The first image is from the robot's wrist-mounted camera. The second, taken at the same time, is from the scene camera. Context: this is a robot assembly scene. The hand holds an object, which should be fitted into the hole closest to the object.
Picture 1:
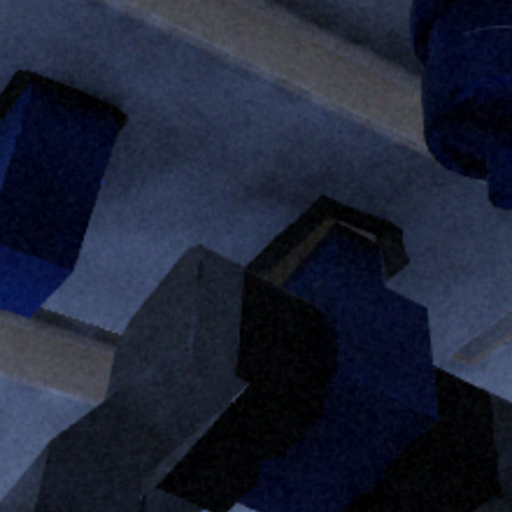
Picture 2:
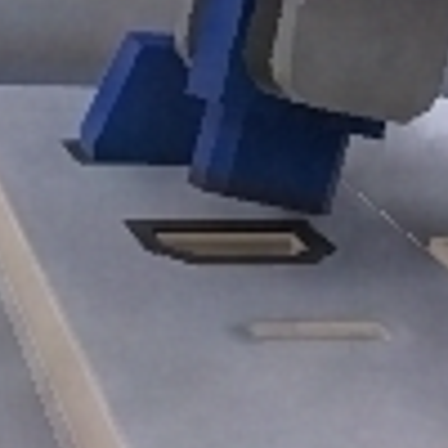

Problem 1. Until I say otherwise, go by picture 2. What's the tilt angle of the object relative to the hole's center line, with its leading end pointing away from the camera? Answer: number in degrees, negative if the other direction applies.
-11
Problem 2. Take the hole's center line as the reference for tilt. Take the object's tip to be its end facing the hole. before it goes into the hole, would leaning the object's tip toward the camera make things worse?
yes
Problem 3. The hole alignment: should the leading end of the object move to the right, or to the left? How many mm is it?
left, 2 mm
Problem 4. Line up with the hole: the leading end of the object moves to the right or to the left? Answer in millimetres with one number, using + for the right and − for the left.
-2
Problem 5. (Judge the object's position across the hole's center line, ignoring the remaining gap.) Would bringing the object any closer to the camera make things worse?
No
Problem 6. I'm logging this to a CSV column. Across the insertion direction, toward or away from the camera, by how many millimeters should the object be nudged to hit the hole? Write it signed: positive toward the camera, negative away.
3
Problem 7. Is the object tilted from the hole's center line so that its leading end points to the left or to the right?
left
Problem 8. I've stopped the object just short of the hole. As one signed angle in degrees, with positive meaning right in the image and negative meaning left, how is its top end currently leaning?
7°
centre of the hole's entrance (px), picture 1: [320, 270]
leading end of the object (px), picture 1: [324, 283]
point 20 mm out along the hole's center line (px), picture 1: [322, 416]
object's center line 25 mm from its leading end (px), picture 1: [326, 445]
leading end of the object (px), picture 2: [260, 201]
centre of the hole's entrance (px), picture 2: [235, 240]
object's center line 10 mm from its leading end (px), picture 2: [280, 119]
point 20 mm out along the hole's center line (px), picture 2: [254, 75]
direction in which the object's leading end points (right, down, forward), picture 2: [-0.23, 0.96, 0.17]
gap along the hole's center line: 4 mm
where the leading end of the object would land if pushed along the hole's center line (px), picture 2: [256, 236]
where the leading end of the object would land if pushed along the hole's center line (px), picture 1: [324, 252]
